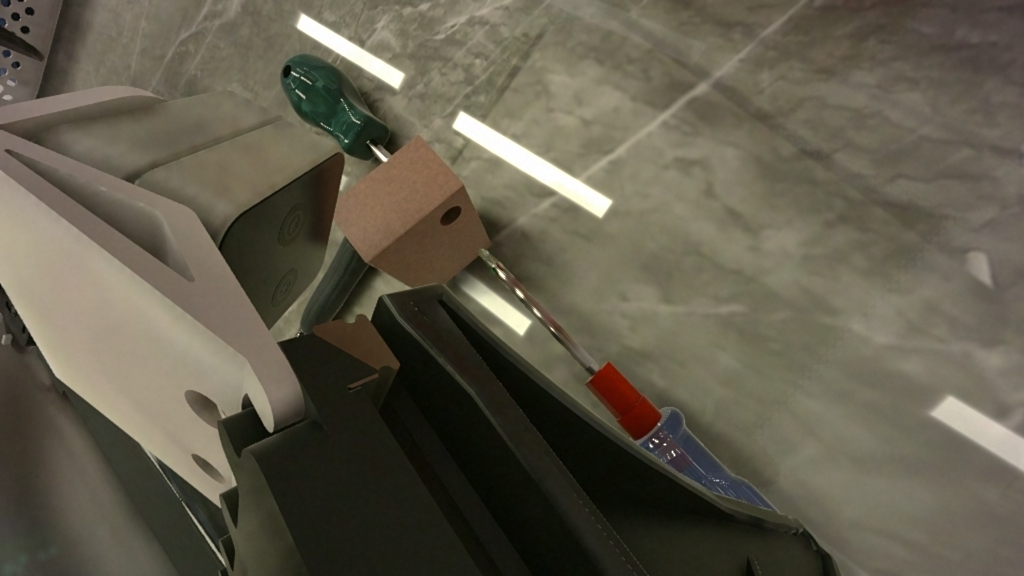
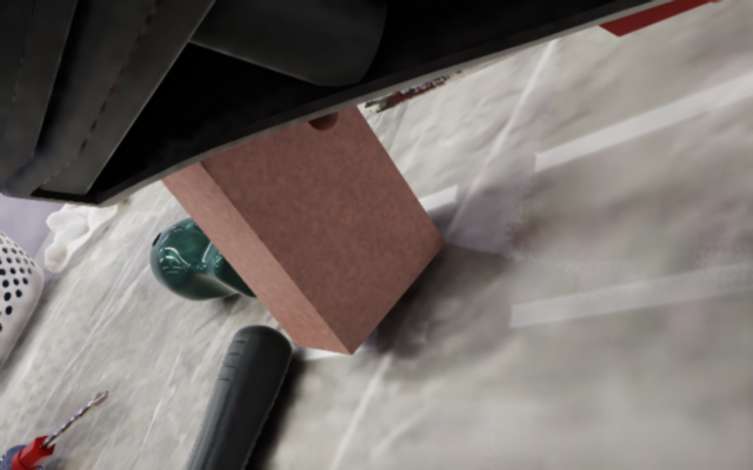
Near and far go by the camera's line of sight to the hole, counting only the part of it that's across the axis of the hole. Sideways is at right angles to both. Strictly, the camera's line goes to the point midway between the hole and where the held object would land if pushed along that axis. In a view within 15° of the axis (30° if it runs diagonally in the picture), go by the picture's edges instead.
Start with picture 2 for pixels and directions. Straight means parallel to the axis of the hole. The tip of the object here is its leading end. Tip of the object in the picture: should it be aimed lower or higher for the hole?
higher
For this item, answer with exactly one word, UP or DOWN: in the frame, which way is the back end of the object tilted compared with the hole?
UP
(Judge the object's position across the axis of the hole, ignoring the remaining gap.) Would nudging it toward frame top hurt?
No
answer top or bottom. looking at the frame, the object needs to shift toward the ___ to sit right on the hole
top
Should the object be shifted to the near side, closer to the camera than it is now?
Yes
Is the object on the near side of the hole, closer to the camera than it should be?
No
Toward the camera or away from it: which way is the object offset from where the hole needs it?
Away
